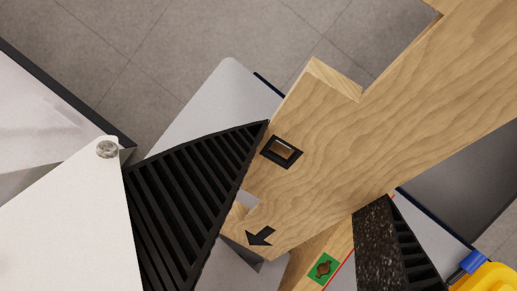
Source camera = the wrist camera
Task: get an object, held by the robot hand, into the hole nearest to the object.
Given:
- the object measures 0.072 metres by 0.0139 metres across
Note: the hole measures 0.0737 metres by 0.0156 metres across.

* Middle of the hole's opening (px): (233, 240)
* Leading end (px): (239, 235)
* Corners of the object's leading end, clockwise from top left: (208, 210), (275, 247), (270, 261), (201, 223)
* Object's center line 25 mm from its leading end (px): (249, 226)
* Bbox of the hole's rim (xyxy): [200, 208, 264, 273]
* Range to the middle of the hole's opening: 27.3 cm
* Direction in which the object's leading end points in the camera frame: [-0.39, 0.56, 0.73]
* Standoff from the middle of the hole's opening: 11.1 mm
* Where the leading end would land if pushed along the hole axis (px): (233, 240)

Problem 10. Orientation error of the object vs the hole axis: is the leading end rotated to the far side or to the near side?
Far side

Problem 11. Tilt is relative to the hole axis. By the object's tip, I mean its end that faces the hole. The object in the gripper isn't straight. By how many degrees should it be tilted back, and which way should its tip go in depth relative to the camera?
12.7°, tip toward the camera

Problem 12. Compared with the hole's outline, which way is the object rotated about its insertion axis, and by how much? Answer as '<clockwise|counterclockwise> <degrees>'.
counterclockwise 10.8

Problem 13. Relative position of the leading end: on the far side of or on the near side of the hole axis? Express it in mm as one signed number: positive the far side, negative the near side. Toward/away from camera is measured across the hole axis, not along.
0.1
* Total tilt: 13.2°
